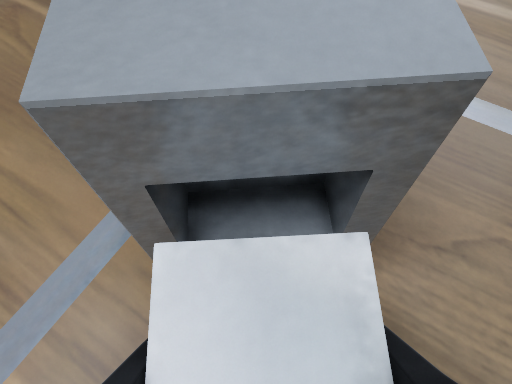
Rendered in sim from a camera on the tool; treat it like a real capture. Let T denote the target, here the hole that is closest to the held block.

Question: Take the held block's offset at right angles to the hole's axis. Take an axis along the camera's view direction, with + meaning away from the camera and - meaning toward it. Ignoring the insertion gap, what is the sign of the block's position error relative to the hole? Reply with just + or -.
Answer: +

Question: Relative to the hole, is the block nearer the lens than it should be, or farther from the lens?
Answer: Farther

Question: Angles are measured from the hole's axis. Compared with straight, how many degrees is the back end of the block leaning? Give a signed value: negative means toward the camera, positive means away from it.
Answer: +6°

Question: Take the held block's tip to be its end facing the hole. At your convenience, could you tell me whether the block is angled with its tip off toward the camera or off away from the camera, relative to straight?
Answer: Toward

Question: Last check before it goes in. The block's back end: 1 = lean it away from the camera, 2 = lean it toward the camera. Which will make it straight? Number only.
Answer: 2
